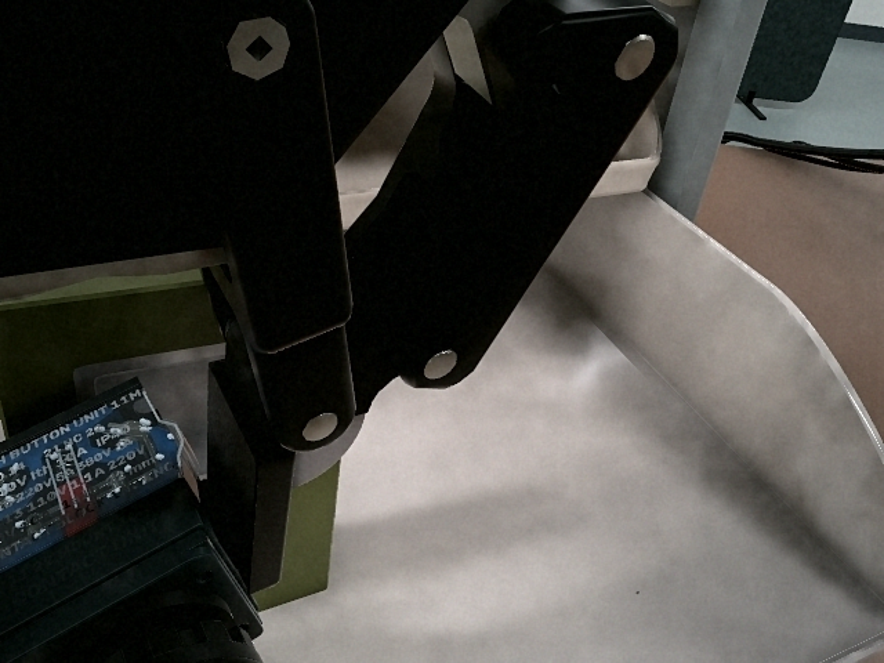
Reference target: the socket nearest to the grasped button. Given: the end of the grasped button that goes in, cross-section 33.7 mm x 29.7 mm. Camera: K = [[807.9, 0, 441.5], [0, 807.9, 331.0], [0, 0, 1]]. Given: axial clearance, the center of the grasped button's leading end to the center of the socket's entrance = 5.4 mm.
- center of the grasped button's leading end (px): [84, 467]
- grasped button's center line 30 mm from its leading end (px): [128, 595]
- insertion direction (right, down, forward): [-0.44, -0.58, 0.69]
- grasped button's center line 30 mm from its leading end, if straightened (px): [110, 599]
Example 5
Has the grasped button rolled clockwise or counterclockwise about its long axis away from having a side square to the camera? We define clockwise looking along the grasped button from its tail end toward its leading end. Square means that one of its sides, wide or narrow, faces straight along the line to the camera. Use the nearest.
counterclockwise
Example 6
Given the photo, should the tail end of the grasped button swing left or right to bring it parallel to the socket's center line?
left
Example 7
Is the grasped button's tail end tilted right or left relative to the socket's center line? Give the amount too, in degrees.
right, 5.0°
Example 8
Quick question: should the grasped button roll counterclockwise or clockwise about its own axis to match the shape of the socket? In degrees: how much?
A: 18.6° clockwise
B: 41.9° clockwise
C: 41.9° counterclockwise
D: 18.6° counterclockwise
A
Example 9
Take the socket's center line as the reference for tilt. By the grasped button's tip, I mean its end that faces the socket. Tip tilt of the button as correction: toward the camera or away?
As correction, the tip should be tilted 1.6° away from the camera.
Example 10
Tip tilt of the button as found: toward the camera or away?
As found, the tip is tilted 1.6° toward the camera.
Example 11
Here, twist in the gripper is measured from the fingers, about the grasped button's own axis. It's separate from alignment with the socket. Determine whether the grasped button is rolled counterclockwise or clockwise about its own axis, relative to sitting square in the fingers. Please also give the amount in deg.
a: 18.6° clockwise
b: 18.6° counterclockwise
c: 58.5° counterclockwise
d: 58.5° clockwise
b
